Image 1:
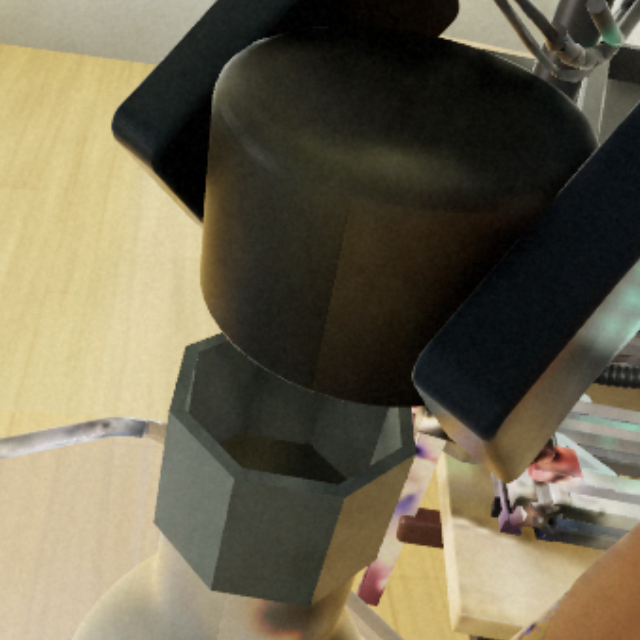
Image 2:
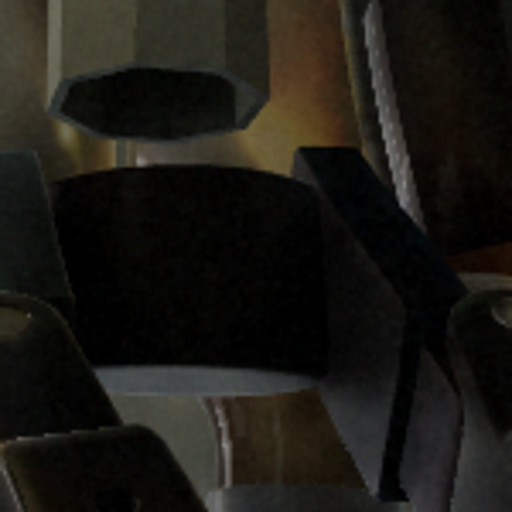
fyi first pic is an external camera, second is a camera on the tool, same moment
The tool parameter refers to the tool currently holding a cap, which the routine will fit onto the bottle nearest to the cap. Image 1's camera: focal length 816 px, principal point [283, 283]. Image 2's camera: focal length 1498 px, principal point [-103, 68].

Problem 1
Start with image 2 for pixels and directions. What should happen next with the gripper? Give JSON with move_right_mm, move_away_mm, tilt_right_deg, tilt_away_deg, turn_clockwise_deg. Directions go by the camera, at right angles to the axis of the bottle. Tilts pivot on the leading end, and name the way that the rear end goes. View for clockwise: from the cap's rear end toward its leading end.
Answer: {"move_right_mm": -2.2, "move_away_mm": 4.5, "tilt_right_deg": 0, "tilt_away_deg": -6, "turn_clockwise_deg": 0}

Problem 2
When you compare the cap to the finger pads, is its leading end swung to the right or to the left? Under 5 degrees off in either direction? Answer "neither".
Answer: neither
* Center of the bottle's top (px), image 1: [294, 396]
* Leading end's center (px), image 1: [364, 289]
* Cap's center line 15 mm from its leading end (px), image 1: [399, 151]
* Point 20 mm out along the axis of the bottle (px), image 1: [337, 226]
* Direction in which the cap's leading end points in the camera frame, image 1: [-0.13, 0.77, 0.63]
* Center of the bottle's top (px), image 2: [154, 107]
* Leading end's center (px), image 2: [176, 196]
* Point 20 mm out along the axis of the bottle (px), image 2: [156, 276]
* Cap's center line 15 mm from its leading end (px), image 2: [179, 335]
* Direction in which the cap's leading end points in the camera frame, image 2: [0.03, -0.95, 0.30]
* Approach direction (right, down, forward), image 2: [0.06, -0.92, 0.39]
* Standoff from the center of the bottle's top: 12 mm
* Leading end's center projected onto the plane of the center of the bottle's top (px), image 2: [174, 92]
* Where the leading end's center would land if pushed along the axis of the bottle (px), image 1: [336, 386]

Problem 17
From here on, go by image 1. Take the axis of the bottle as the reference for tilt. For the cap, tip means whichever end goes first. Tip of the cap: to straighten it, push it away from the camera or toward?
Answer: Toward

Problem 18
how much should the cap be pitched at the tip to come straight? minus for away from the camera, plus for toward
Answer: +5.2°

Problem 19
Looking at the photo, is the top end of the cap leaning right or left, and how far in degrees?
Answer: Left, 1.9°

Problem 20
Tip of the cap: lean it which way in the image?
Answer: Left
